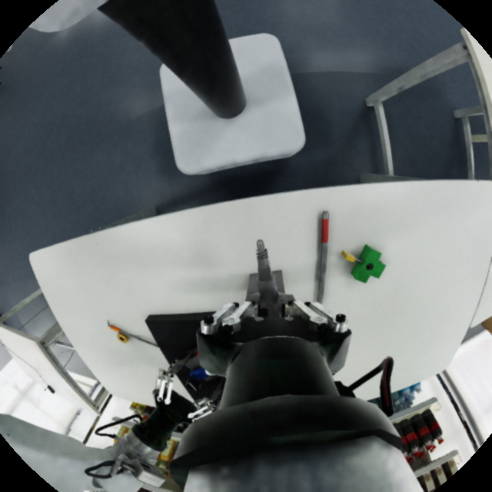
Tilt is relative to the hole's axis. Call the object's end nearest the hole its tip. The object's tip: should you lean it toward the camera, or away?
toward
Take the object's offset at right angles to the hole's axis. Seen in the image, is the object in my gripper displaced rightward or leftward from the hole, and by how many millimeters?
Rightward, 13.0 mm
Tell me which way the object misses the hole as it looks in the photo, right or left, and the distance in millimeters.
Right, 13.0 millimeters
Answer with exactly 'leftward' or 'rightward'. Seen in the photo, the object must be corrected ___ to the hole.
leftward
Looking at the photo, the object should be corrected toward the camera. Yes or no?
Yes
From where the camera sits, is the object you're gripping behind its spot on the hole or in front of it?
Behind
